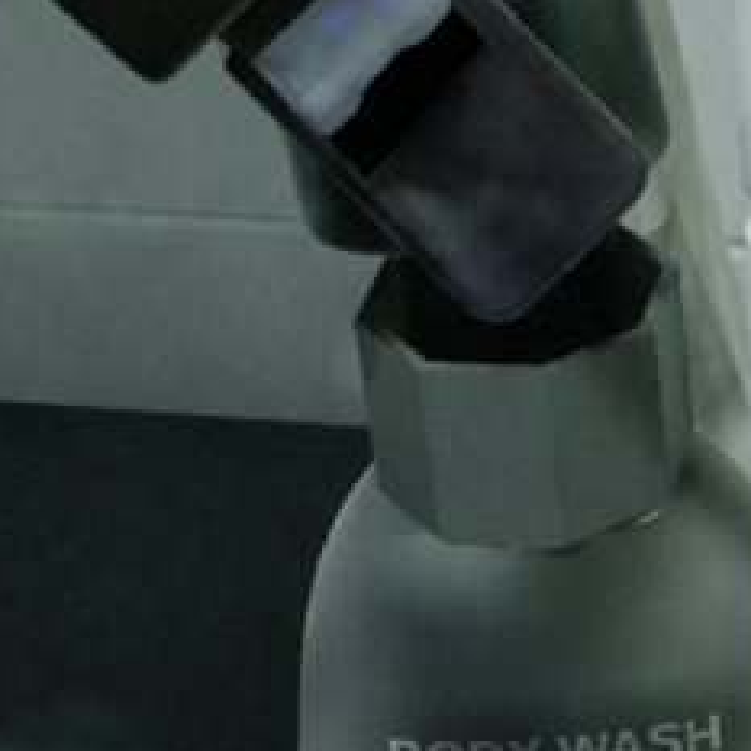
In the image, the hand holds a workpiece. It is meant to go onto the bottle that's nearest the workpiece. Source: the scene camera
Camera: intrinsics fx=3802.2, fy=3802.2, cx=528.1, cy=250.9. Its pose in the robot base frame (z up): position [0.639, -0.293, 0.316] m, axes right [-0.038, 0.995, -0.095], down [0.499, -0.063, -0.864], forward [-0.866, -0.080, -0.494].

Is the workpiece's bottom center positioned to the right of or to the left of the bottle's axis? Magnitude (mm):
Left, 1.6 mm
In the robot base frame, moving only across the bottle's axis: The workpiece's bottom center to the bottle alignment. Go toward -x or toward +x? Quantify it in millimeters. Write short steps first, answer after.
Move to the right ≈ 1.6 mm, along [-0.10, 1.00, 0.00]
Move further from the camera ≈ -9.4 mm, along [-1.00, -0.10, 0.00]
x: 1.6 × -0.1 + -9.4 × -1.0 = 9.2 mm
Final answer: +x, 9.2 mm
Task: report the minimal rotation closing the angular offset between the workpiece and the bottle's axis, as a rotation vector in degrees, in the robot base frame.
[-8, 11, 0]
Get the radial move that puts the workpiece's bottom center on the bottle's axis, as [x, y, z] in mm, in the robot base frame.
[9.2, 2.5, 0.0]
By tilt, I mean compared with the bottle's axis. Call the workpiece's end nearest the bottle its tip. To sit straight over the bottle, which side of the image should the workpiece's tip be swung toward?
Left
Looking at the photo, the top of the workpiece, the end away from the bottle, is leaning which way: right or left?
left
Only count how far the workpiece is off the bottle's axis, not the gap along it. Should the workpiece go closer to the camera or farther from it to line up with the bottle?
Closer
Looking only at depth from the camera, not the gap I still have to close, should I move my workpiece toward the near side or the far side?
Toward the near side.
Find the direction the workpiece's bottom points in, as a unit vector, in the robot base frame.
[0.18, 0.14, -0.97]
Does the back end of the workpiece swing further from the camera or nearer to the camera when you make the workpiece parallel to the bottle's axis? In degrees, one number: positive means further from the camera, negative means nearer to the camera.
-11
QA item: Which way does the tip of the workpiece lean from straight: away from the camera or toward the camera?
The tip leans 11° toward the camera.
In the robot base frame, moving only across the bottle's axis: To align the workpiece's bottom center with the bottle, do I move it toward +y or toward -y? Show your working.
Move to the right ≈ 1.6 mm, along [-0.10, 1.00, 0.00]
Move further from the camera ≈ -9.4 mm, along [-1.00, -0.10, 0.00]
y: 1.6 × 1.0 + -9.4 × -0.1 = 2.5 mm
Final answer: +y
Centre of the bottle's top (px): (516, 289)
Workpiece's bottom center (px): (489, 193)
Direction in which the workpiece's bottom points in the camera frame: [0.22, 0.92, 0.31]
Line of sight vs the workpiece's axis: 73 degrees
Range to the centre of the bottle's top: 36.4 cm
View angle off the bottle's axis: 60 degrees
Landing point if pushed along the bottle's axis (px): (494, 243)
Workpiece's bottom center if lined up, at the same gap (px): (510, 239)
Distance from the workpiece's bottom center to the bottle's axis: 9.5 mm
